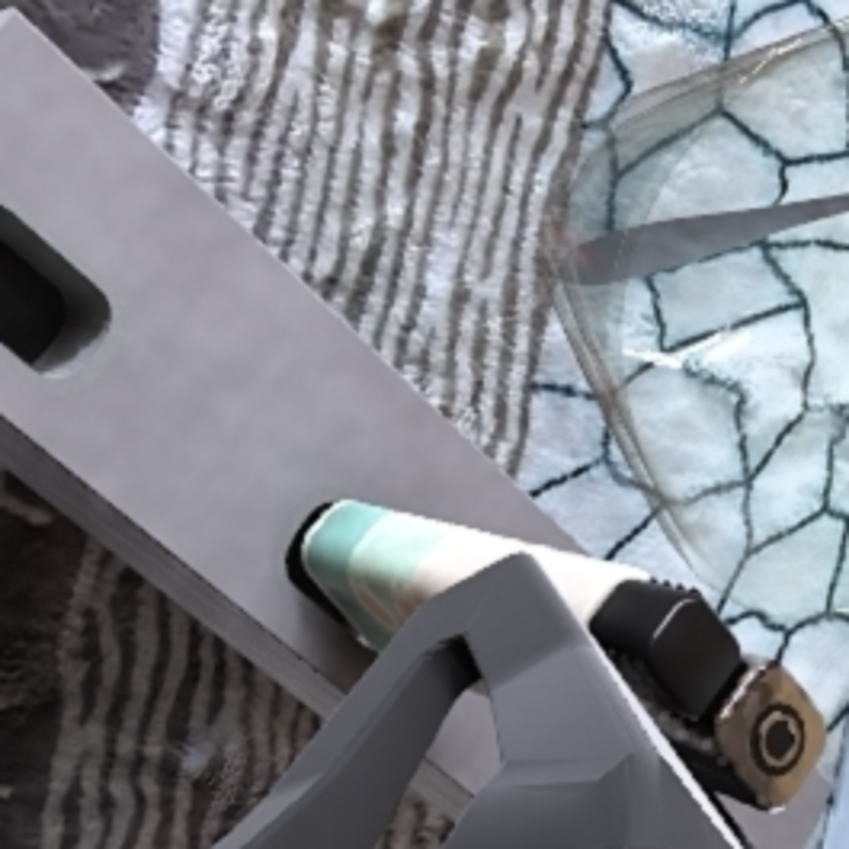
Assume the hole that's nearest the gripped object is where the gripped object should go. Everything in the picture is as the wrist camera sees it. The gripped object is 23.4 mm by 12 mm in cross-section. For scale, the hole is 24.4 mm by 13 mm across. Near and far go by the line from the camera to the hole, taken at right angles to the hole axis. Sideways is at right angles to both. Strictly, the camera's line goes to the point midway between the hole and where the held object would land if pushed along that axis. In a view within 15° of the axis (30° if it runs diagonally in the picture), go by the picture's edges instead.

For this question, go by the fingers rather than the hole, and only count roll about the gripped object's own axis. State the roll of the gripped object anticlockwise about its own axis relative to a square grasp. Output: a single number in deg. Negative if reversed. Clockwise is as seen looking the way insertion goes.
2
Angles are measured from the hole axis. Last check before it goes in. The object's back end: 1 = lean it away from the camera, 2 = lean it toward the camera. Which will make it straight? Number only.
1
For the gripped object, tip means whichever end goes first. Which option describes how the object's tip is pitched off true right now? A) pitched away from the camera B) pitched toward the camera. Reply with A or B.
A
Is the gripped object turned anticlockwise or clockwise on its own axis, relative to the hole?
clockwise
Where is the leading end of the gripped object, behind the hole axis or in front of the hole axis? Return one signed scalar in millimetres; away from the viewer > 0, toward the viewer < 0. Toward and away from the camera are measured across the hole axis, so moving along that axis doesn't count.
0
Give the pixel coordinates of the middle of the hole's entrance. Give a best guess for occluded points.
(358, 577)
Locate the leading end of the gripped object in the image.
(368, 578)
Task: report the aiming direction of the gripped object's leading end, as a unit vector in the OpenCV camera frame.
[-0.49, 0.09, 0.87]
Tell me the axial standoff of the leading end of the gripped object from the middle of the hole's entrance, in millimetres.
2
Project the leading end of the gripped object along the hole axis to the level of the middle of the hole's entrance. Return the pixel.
(361, 576)
